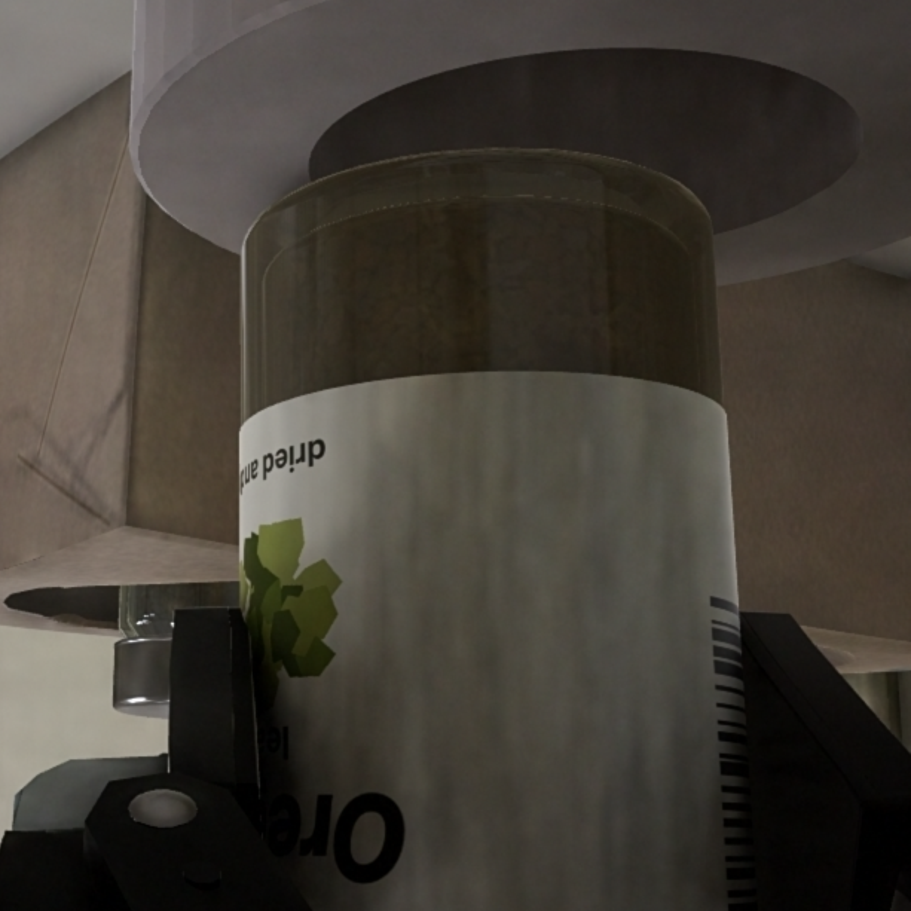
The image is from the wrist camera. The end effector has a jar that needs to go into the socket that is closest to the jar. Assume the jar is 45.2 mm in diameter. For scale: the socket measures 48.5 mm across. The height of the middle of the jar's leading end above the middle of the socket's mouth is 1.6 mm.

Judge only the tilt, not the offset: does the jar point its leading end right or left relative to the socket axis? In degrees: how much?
Left, 1 deg

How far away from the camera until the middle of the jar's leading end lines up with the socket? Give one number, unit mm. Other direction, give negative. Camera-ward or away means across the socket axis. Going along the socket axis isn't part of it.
-10

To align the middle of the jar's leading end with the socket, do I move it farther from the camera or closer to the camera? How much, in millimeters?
Closer, 10 mm

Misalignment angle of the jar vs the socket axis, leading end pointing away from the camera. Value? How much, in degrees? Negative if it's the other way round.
-1

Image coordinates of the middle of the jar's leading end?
[470, 227]

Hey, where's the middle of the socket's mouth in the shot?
[575, 166]

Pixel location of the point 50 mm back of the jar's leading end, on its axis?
[487, 744]

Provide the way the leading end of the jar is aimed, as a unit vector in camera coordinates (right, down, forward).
[0.01, -0.98, 0.21]

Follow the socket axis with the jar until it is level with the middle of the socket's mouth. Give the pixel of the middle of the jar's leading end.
[470, 211]

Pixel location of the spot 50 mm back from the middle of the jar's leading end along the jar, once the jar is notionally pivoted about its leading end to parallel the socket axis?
[474, 744]
